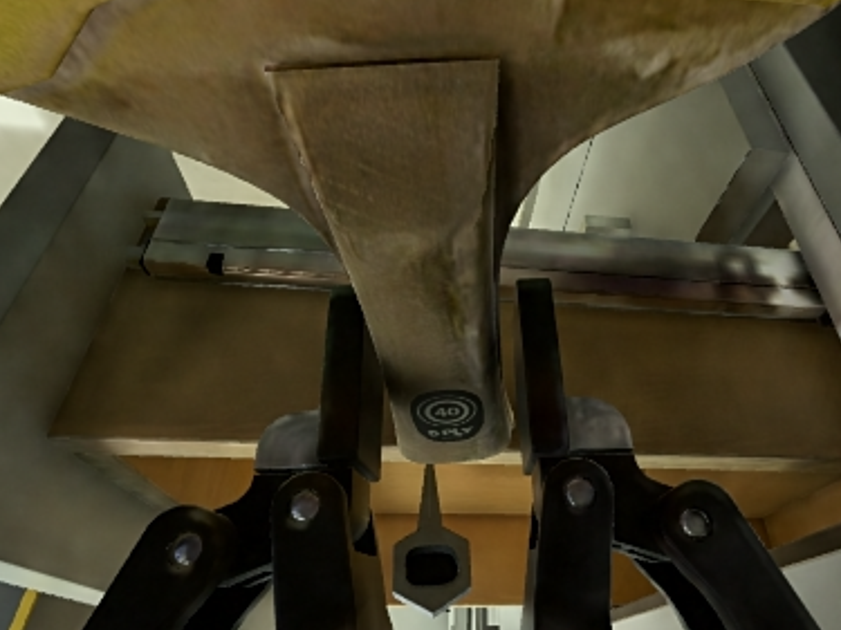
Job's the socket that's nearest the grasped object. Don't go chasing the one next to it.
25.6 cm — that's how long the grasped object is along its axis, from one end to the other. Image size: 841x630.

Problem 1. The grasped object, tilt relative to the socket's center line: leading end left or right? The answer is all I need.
right
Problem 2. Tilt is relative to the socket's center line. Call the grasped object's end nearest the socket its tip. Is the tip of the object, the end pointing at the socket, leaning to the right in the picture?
Yes
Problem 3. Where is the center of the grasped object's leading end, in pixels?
(456, 425)
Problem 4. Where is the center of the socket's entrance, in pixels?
(432, 565)
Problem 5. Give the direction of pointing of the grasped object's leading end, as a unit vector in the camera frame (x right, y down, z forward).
[-0.01, 0.52, 0.86]
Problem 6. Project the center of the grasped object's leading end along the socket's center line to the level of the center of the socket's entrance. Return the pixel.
(443, 566)
